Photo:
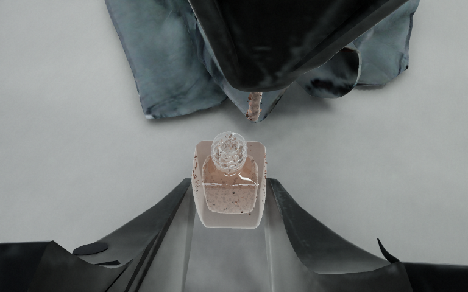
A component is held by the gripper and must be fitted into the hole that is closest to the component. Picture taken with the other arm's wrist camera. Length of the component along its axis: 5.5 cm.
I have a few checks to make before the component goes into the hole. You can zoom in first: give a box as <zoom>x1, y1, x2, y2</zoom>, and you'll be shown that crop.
<zoom>190, 60, 290, 160</zoom>
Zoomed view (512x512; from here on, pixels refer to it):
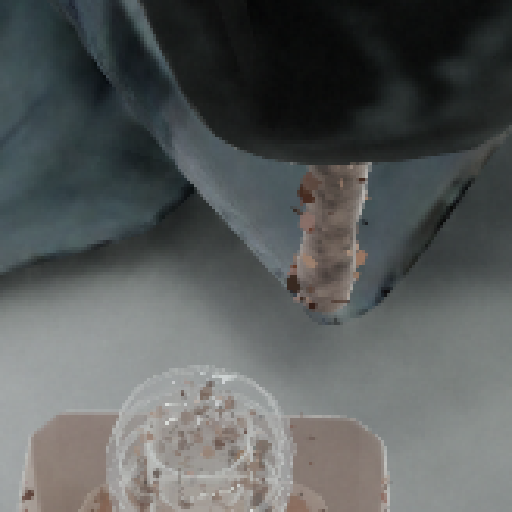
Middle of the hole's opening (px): (198, 430)
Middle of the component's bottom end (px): (317, 294)
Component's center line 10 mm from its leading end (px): (328, 198)
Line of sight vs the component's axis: 32°
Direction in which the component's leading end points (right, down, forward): [-0.01, 0.46, 0.89]
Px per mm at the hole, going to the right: 16.0
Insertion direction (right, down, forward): [-0.01, 0.58, 0.81]
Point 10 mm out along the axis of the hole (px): (197, 327)
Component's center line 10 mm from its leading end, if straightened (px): (326, 177)
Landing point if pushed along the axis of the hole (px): (312, 368)
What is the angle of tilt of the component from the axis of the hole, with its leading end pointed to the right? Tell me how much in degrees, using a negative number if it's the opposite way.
-1
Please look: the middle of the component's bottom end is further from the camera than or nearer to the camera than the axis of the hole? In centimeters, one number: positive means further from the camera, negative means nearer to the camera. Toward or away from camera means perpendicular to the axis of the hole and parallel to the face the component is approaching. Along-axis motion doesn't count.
0.52
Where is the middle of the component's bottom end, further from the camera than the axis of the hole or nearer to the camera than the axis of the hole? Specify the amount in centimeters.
Further, 0.52 cm
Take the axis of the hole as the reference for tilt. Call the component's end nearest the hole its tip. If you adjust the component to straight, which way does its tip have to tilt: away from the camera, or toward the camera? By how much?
Toward the camera, 8 degrees
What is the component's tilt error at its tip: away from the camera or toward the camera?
The tip is off by 8° away from the camera.
